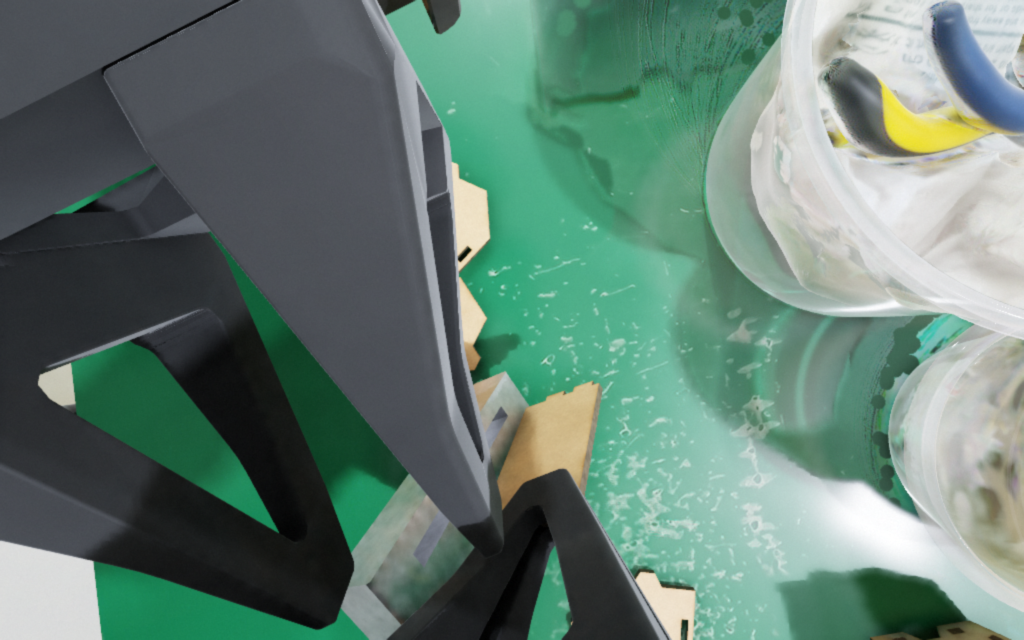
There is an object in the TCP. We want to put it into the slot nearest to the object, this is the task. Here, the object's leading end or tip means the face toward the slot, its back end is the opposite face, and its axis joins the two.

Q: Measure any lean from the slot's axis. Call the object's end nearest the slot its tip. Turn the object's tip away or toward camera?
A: away
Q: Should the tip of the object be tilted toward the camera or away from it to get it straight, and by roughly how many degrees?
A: Away from the camera, 3.9°
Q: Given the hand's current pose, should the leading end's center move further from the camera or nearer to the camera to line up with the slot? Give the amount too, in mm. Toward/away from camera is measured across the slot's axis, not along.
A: Nearer, 17.4 mm
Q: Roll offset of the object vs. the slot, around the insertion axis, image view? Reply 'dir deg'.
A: ccw 2.2
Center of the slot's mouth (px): (469, 471)
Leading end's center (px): (508, 460)
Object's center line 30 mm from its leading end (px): (588, 437)
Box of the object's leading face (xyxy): [479, 407, 529, 531]
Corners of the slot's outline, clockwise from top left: (501, 405), (508, 415), (423, 567), (412, 554)
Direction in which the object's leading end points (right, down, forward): [-0.81, 0.37, 0.45]
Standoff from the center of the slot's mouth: 2.2 mm
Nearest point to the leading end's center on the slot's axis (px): (474, 470)
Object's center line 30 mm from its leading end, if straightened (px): (585, 438)
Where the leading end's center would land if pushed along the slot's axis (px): (503, 461)
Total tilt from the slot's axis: 3.9°
